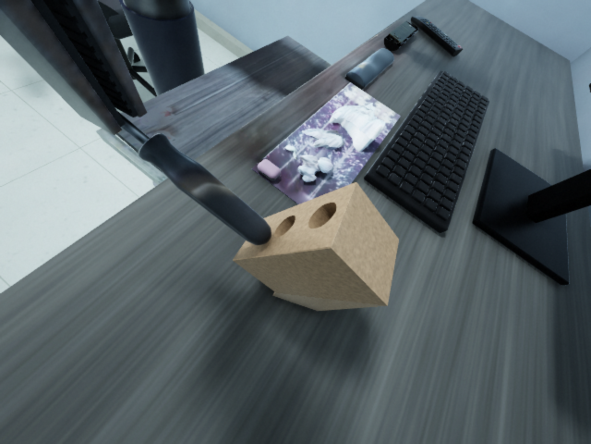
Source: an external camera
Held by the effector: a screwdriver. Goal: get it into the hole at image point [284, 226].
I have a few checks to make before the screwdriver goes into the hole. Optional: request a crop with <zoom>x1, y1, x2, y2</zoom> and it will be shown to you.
<zoom>180, 180, 310, 310</zoom>
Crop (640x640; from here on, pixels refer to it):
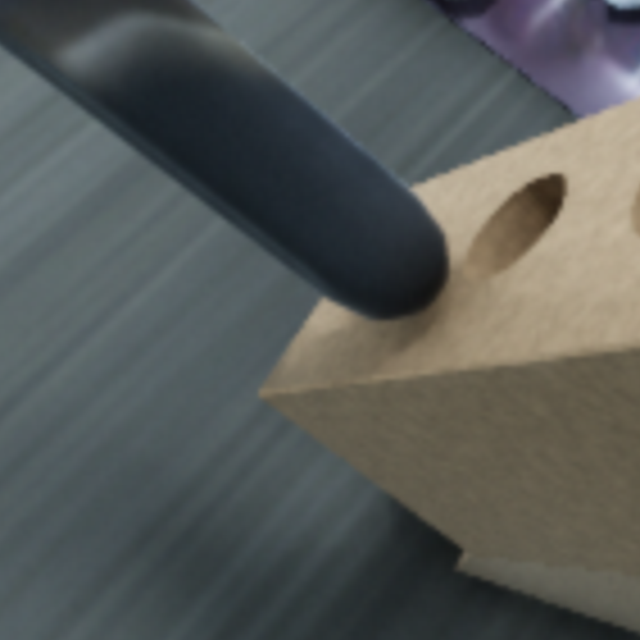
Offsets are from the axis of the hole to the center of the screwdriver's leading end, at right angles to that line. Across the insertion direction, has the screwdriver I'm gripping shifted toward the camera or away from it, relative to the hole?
It has shifted away from the camera.
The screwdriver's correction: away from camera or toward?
Toward the camera.
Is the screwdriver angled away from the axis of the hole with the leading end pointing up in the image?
Yes
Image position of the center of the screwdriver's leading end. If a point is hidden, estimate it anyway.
(431, 295)
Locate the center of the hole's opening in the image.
(514, 226)
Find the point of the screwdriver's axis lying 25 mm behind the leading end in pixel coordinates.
(298, 185)
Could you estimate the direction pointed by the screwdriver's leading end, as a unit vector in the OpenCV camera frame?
[0.67, 0.62, 0.41]
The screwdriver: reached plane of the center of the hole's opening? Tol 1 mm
Yes
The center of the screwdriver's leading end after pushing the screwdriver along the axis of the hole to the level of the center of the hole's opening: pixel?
(433, 296)
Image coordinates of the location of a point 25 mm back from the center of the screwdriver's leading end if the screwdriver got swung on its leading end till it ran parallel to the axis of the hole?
(301, 181)
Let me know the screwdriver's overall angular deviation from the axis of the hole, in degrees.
2
